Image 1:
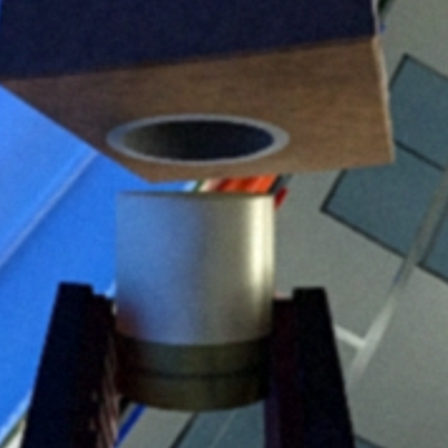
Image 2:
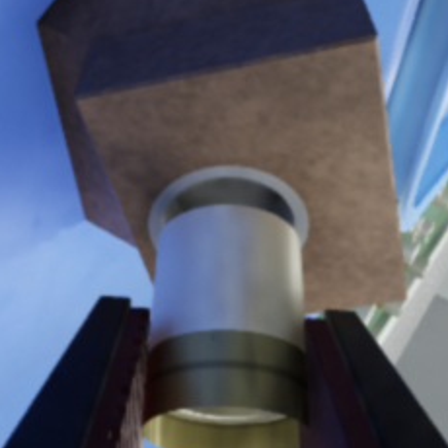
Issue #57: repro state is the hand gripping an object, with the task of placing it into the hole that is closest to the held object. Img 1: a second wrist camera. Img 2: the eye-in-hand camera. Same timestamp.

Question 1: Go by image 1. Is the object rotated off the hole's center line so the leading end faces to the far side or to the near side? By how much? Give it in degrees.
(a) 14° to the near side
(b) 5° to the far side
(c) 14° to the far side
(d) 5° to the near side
a
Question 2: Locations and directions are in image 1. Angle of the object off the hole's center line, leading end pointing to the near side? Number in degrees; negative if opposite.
14
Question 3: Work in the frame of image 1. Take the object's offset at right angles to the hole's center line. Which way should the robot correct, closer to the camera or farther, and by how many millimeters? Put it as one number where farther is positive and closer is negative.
+5.8 mm
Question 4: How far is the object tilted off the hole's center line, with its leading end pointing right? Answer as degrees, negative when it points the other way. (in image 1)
0
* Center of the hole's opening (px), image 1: [197, 142]
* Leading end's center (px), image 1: [195, 193]
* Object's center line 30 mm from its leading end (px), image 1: [195, 388]
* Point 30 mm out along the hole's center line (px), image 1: [198, 332]
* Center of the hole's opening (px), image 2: [228, 228]
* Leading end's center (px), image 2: [228, 243]
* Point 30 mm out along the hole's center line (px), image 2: [230, 374]
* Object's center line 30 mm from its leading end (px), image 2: [226, 436]
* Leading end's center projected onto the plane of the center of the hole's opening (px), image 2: [228, 204]
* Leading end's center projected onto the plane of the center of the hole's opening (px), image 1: [194, 132]
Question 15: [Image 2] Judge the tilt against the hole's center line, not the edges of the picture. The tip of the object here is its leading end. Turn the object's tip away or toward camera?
away
